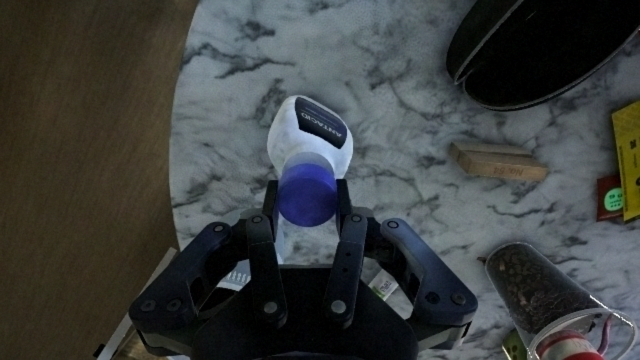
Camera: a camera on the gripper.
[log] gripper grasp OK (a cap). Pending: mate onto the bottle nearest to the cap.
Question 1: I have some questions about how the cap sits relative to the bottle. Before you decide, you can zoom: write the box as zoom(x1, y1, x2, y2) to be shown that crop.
zoom(250, 140, 370, 260)
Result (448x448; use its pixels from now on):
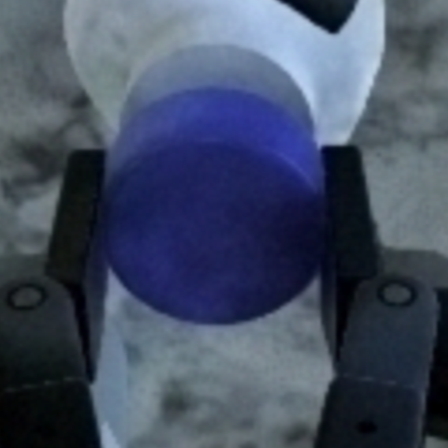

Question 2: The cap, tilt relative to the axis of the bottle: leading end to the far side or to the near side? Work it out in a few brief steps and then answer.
Leading end at (216, 186)
10 mm back along its center line: (215, 218)
If it were straight, that would be at (214, 214)
The difference has a component of 4.7 px to the far side
At about 5.2 px/mm, that's 4.7 / 5.2 = 0.9 mm
Its tail end leans asin(0.9 / 10) = 5° that way, so its leading end points to the near side
Final answer: Near side

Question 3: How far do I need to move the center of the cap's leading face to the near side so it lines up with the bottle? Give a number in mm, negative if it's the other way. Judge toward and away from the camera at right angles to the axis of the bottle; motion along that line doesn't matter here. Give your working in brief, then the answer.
Leading end at (216, 186), bottle at (216, 137)
Gap along the axis ≈ 7.1 mm
Pushed straight on, it lands at (217, 167)
Its miss has a component of 30.4 px to the far side
Scale that way ≈ 5.0 px/mm
Offset = 30.4 / 5.0 = 6.1 mm
Final answer: 6.1

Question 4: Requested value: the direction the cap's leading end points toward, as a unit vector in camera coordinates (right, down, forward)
[-0.02, -0.52, 0.85]

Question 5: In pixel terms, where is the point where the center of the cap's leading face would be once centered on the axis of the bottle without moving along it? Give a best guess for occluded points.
(215, 154)
